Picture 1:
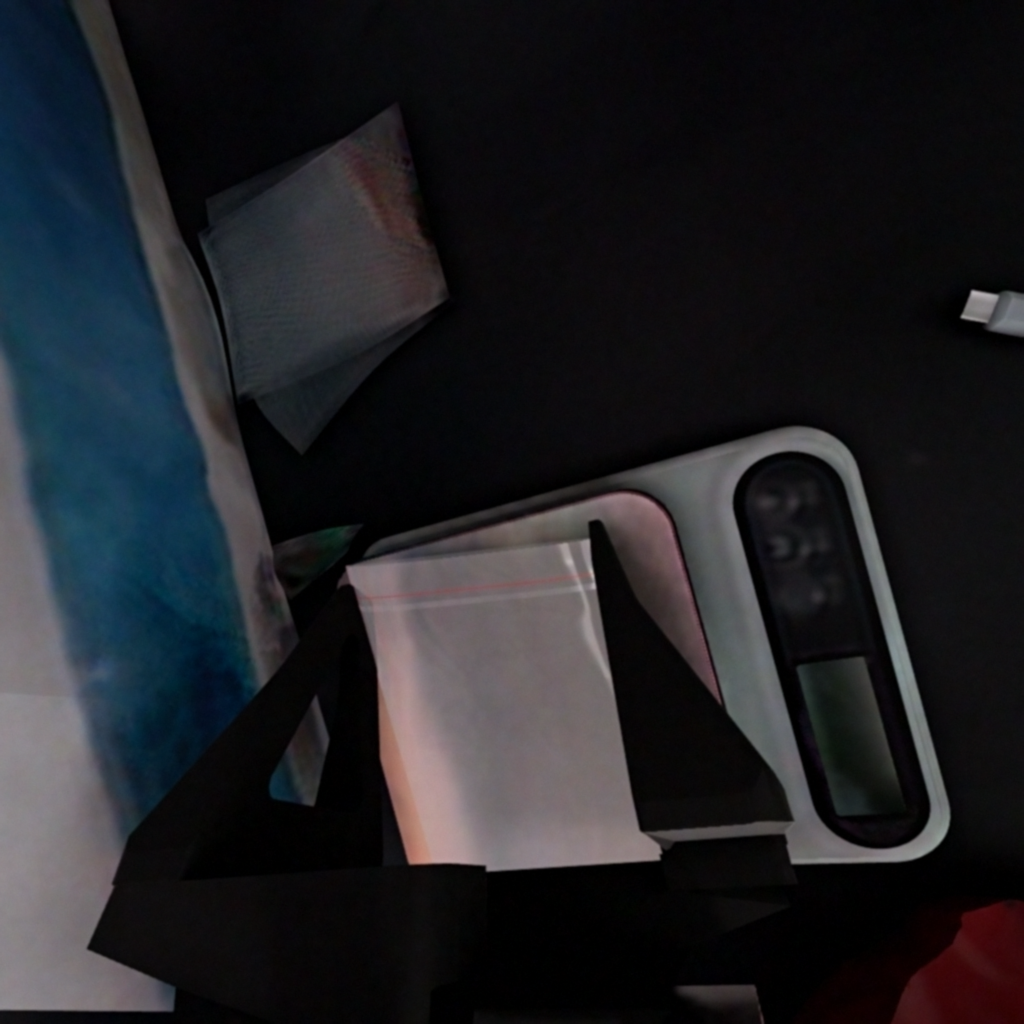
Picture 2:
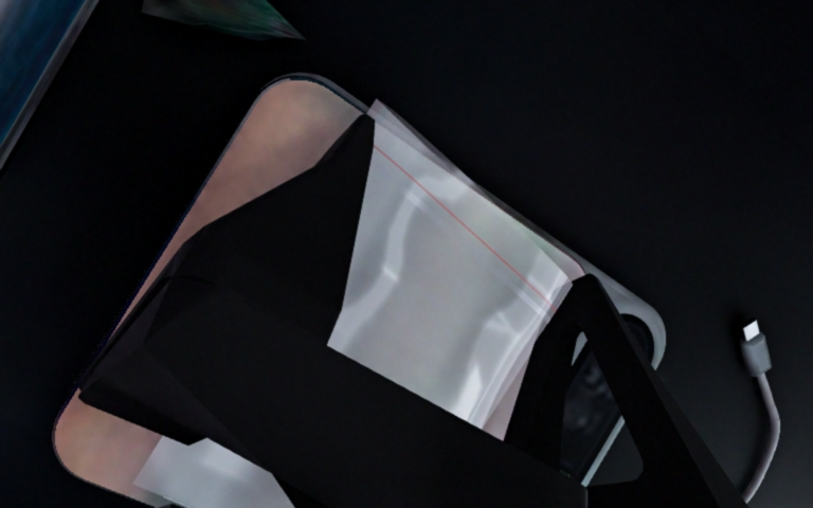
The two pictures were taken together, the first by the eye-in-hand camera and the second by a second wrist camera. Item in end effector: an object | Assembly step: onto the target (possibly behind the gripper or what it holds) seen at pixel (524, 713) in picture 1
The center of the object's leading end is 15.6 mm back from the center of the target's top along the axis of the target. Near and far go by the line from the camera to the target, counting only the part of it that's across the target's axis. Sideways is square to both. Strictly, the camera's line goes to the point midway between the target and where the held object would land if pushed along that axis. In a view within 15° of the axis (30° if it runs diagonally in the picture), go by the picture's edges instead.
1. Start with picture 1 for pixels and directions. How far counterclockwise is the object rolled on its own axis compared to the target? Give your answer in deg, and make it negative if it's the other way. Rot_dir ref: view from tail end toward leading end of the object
-1
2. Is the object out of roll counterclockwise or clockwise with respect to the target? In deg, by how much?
Clockwise, 1°
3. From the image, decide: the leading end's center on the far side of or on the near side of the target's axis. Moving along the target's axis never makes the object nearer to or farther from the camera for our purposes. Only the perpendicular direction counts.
Near side
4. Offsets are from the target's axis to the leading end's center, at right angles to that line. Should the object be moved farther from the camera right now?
Yes
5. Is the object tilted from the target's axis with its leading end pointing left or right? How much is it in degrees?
Left, 4°
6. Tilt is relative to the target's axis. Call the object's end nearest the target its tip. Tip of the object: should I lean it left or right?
Right.
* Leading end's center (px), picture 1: (511, 721)
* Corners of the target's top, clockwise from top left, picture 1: (325, 567), (662, 477), (776, 898), (415, 898)
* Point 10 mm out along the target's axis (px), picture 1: (515, 728)
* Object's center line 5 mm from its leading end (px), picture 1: (507, 730)
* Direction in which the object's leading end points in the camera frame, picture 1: [0.23, -0.11, 0.97]
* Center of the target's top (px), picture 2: (352, 359)
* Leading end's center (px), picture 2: (377, 365)
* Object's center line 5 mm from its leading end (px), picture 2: (382, 372)
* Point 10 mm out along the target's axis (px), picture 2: (358, 370)
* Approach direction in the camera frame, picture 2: [-0.27, -0.13, 0.96]
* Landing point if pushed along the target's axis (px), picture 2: (366, 348)
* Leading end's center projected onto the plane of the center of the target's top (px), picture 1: (526, 698)
